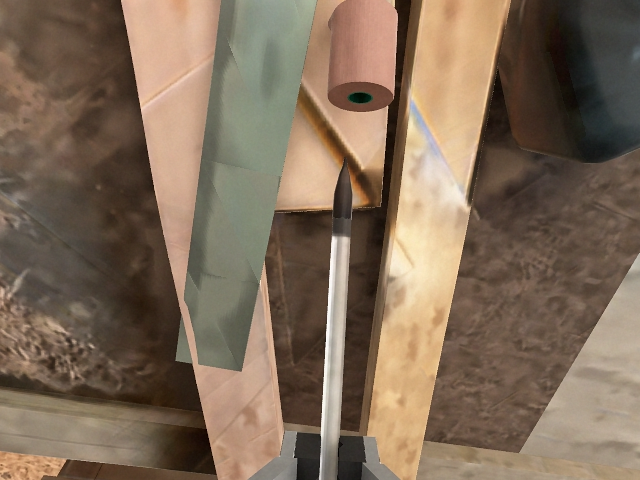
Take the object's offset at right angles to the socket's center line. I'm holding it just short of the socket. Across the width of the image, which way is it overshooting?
To the left.

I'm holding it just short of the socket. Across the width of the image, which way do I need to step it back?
To the right.

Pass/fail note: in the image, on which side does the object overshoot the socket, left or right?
Left

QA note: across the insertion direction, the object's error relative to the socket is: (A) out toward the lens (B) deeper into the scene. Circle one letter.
B

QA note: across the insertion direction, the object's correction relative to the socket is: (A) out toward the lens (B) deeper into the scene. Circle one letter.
A

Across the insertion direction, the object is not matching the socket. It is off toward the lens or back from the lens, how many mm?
Back from the lens, 3.4 mm.

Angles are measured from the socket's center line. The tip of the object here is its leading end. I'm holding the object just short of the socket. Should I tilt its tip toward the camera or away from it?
Away from the camera.

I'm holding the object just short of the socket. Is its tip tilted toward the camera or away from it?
Toward the camera.

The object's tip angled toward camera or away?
toward
